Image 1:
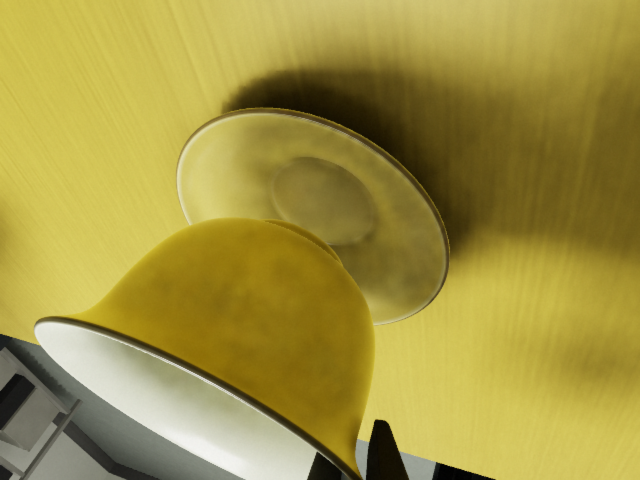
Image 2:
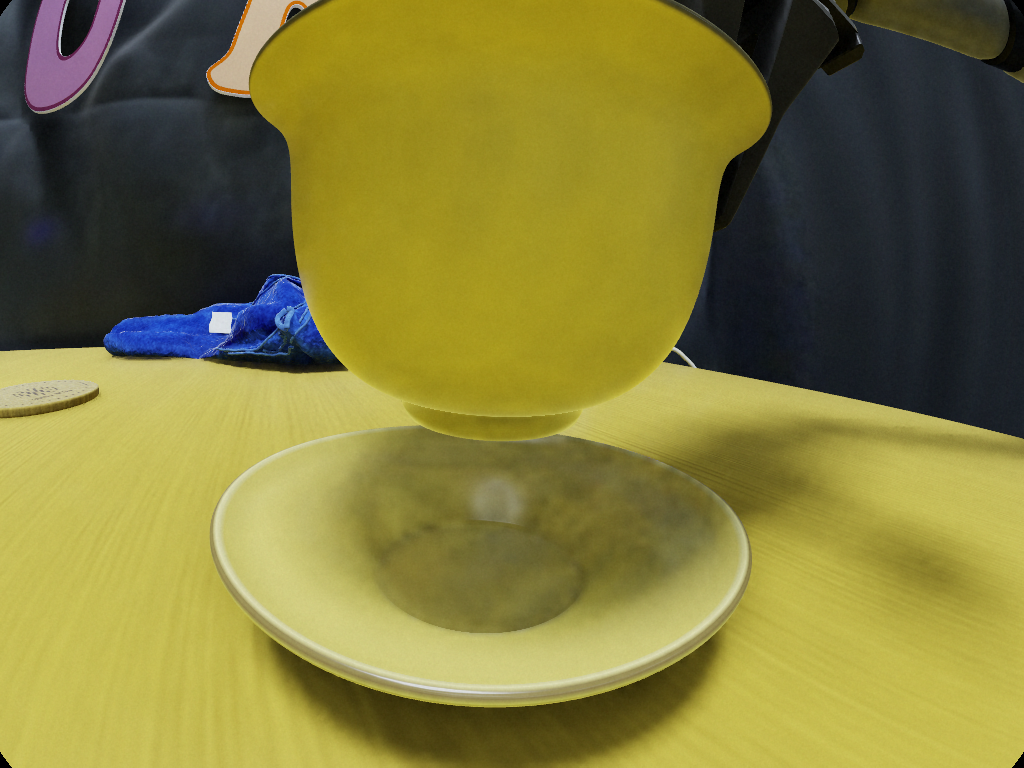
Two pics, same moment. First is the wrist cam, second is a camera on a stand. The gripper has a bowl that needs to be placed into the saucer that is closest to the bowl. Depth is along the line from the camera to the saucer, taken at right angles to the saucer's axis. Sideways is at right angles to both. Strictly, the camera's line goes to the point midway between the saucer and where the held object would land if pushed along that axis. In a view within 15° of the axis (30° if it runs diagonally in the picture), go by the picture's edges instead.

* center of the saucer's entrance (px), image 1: (303, 236)
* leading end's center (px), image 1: (294, 255)
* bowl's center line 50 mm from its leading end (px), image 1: (212, 406)
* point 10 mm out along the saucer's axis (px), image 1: (291, 258)
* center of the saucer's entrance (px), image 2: (483, 490)
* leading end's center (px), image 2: (491, 408)
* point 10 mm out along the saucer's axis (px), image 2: (486, 438)
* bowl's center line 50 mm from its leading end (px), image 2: (509, 143)
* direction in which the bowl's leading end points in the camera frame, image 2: [-0.07, 0.96, 0.26]
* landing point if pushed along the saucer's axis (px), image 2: (487, 476)
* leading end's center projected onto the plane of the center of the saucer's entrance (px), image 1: (311, 224)
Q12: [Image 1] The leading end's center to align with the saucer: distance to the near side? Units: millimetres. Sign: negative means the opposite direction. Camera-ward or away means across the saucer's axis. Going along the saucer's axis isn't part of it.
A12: -7.5
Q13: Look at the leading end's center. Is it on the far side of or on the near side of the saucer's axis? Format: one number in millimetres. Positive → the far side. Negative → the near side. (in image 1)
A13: -7.5
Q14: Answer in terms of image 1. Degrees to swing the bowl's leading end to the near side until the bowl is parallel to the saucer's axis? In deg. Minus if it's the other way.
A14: -6
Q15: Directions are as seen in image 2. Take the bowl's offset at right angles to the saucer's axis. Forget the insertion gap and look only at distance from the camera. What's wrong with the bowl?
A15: Too far from the camera.
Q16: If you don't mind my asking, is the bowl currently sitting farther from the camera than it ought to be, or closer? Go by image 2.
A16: farther
